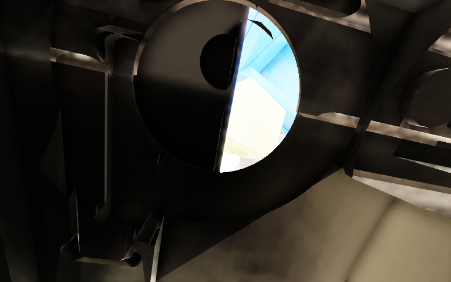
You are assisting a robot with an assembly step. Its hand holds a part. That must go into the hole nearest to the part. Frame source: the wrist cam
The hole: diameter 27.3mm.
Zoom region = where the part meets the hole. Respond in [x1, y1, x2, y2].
[170, 110, 270, 210]
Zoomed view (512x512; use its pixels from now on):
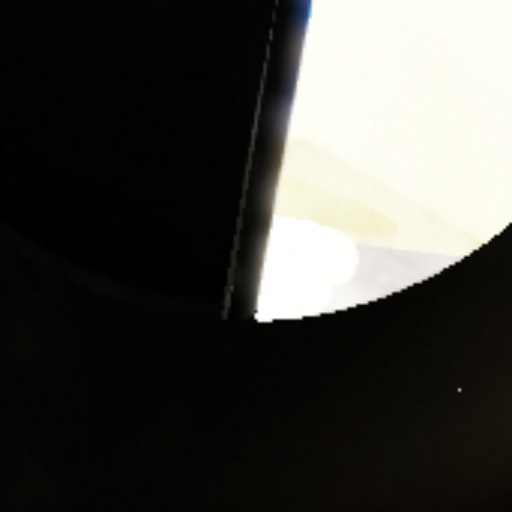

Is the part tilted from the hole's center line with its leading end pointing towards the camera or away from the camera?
away

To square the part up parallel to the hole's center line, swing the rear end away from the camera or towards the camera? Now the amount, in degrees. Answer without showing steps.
away, 5.1°

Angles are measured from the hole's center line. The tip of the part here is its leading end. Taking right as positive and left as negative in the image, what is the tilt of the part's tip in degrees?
-9.9°

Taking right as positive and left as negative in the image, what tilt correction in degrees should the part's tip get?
9.9°

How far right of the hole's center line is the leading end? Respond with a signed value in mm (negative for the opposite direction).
-3.6

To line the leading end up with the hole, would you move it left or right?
right

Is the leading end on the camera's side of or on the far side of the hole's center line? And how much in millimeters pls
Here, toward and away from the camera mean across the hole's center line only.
Unclear from this view: probably between 1.0 mm to the camera's side and 9.0 mm to the far side. A closer look or another angle would help.
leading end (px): (279, 236)
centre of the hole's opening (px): (314, 205)
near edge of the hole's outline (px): (322, 186)
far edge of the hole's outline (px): (308, 220)
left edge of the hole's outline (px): (232, 176)
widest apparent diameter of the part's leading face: 159 px
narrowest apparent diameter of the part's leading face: 39 px
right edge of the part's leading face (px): (357, 249)
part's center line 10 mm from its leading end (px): (269, 300)
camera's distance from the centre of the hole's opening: 12.3 cm
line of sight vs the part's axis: 76.1°
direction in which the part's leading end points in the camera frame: [0.15, -0.93, 0.33]
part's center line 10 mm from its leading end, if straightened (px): (258, 298)
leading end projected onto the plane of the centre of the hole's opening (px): (292, 198)
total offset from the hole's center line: 3.6 mm
